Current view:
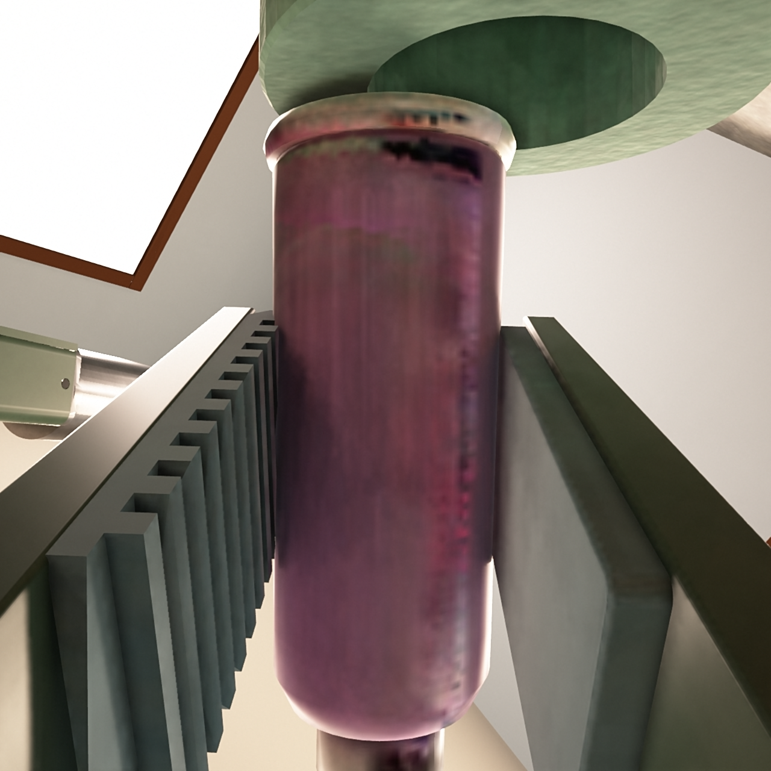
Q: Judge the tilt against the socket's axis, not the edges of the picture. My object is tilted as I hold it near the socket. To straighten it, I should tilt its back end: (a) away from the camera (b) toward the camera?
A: b
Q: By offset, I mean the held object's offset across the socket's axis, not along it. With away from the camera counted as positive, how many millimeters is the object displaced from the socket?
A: 6.5 mm
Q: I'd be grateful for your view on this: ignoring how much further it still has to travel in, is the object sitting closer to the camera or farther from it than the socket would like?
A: farther
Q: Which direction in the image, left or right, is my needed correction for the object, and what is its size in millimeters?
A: Right, 12.6 mm
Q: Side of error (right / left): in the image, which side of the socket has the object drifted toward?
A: Left
